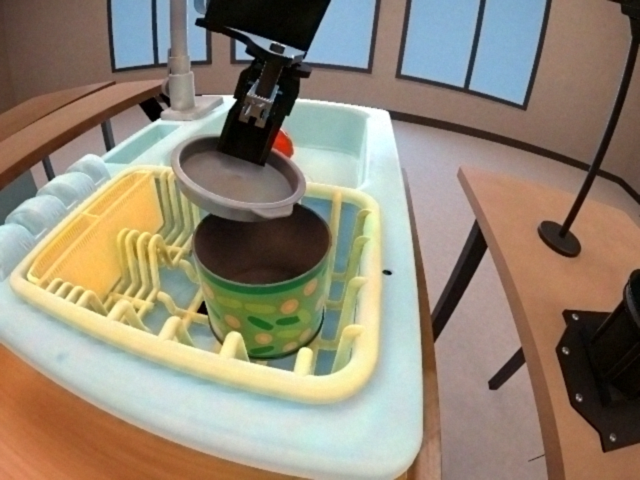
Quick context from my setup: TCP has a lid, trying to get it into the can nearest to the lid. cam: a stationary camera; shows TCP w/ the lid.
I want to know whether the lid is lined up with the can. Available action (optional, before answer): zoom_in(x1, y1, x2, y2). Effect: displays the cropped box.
zoom_in(110, 40, 420, 350)
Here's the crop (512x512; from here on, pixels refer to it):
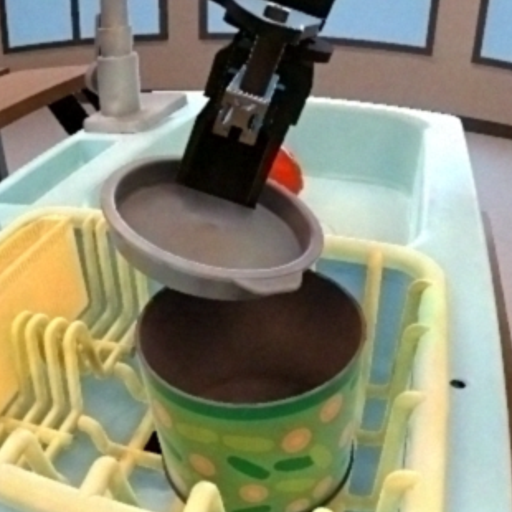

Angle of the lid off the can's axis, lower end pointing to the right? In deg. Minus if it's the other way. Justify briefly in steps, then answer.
Lower end at [207, 235]
10 mm back along its center line: [215, 206]
If it were straight, that would be at [205, 204]
The difference has a component of 10.3 px to the right
At about 3.5 px/mm, that's 10.3 / 3.5 = 2.9 mm
Its back end leans asin(2.9 / 10) = 17° that way, so its lower end points to the left
So: -17

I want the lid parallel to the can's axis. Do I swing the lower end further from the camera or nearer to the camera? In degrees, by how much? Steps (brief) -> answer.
Lower end at [207, 235]
10 mm back along its center line: [215, 206]
If it were straight, that would be at [205, 204]
The difference has a component of 1.0 px nearer to the camera
At about 1.49 px/mm, that's 1.0 / 1.49 = 0.7 mm
Its back end leans asin(0.7 / 10) = 4° that way, so its lower end points further from the camera
So: nearer, 4°

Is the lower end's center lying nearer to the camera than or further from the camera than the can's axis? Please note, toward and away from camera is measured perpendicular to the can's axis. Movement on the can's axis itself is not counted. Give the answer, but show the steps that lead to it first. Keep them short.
Lower end at [207, 235], can at [249, 321]
Gap along the axis ≈ 14.2 mm
Pushed straight in, it lands at [210, 276]
Its miss has a component of 48.2 px further from the camera
Scale that way ≈ 1.99 px/mm
Offset = 48.2 / 1.99 = 24.2 mm
So: further

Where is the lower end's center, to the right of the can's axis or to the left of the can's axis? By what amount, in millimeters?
left, 10.4 mm
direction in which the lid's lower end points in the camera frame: [-0.37, 0.72, 0.58]
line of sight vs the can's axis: 52°
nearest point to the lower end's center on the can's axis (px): [247, 277]
